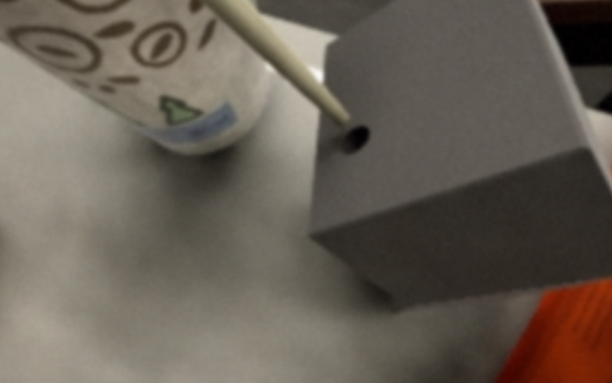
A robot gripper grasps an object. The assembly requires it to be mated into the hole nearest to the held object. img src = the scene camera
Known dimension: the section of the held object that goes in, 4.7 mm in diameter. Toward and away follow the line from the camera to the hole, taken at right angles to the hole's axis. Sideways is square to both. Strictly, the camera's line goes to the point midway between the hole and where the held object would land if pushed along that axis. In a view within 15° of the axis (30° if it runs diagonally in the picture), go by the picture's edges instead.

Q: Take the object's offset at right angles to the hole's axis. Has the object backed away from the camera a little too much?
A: Yes
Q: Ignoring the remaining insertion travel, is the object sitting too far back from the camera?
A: Yes.
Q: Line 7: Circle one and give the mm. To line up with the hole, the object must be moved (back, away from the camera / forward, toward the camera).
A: Forward, toward the camera, 3.8 mm
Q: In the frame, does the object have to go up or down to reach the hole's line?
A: It has to go down in the frame.
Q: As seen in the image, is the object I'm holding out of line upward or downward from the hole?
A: upward
